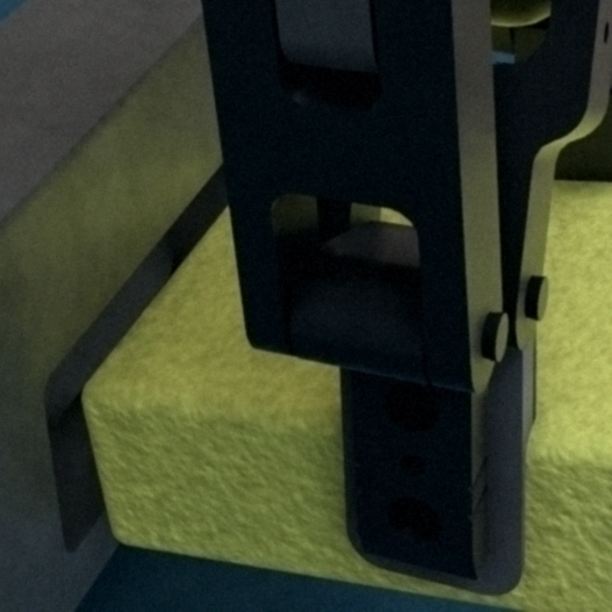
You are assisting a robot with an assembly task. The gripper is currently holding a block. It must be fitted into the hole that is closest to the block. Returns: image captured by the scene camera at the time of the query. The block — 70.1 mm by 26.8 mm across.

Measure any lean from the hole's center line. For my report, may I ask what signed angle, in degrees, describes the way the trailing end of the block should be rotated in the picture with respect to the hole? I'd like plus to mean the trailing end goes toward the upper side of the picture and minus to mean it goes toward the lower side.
-5.3°

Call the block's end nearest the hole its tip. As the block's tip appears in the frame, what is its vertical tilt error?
Tip tilted down

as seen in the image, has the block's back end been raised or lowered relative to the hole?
it's been raised.

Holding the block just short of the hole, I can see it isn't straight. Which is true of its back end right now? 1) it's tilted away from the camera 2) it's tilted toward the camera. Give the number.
2

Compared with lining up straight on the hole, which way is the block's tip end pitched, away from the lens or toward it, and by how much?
Away from the lens, 3.4°

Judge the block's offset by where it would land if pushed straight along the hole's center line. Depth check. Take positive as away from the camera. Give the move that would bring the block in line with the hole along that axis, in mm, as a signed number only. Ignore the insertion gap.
-0.8

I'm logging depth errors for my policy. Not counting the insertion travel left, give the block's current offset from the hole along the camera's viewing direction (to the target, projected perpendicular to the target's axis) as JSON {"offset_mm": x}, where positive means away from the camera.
{"offset_mm": 0.8}

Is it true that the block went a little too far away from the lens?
Yes
